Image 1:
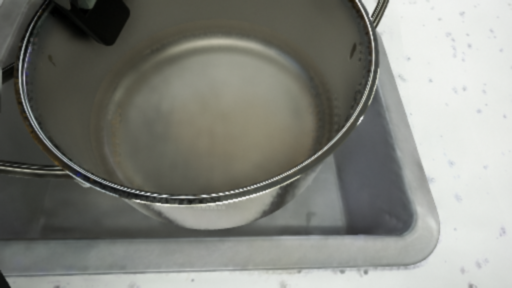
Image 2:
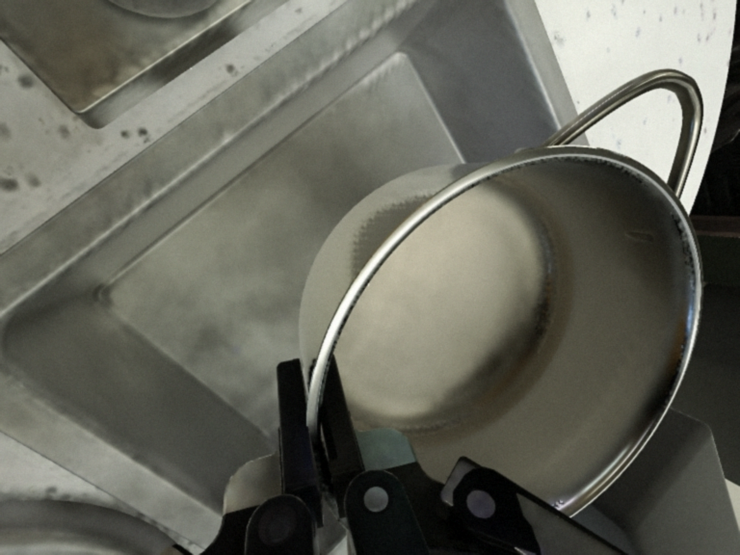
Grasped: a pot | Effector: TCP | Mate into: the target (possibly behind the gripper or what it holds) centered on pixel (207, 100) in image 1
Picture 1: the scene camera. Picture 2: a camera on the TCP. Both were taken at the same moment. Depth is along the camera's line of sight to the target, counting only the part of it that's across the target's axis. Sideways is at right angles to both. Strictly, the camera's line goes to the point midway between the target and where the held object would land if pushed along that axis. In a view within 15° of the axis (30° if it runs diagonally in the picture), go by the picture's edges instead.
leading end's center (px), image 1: [217, 121]
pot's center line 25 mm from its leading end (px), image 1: [212, 93]
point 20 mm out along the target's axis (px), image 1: [208, 78]
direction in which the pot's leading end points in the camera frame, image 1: [-0.01, 0.46, 0.89]
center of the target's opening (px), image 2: [392, 280]
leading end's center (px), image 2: [434, 307]
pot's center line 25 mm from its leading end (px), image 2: [465, 332]
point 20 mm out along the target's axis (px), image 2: [415, 290]
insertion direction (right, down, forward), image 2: [-0.40, -0.18, 0.90]
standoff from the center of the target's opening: 8.3 mm
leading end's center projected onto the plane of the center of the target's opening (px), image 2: [424, 302]
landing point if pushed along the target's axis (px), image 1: [216, 129]
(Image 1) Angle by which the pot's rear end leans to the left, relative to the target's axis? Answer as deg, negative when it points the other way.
+8
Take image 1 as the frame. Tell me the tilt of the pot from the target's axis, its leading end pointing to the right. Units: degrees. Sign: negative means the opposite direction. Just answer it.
+8
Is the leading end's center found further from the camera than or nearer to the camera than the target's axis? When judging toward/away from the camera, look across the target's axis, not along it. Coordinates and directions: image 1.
nearer
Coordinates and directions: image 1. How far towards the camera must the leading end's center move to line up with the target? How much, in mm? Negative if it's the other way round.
-19.1
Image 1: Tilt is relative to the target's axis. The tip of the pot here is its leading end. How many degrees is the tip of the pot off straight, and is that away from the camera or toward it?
2°, away from the camera
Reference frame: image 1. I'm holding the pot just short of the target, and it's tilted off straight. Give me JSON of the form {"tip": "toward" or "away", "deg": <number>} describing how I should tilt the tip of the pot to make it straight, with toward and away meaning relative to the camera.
{"tip": "toward", "deg": 2}
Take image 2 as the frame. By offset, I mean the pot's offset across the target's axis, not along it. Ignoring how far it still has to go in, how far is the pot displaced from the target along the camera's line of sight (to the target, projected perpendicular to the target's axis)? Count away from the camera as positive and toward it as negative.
+19.8 mm
